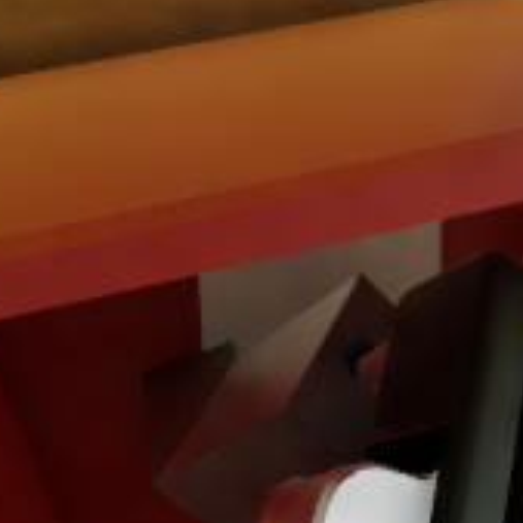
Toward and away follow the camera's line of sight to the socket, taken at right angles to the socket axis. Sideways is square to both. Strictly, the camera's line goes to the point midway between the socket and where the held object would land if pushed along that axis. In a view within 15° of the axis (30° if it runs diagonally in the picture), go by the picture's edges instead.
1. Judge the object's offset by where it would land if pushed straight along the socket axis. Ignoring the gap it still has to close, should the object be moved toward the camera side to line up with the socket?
No
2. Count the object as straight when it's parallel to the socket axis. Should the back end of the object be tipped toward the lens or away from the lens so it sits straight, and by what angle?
Away from the lens, 11°
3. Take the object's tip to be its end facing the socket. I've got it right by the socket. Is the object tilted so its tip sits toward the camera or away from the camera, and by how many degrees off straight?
Tip away from the camera, 11°
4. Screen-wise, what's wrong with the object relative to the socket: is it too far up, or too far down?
It's too far down on the screen.
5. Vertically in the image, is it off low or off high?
Low
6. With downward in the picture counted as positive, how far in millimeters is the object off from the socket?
+2 mm
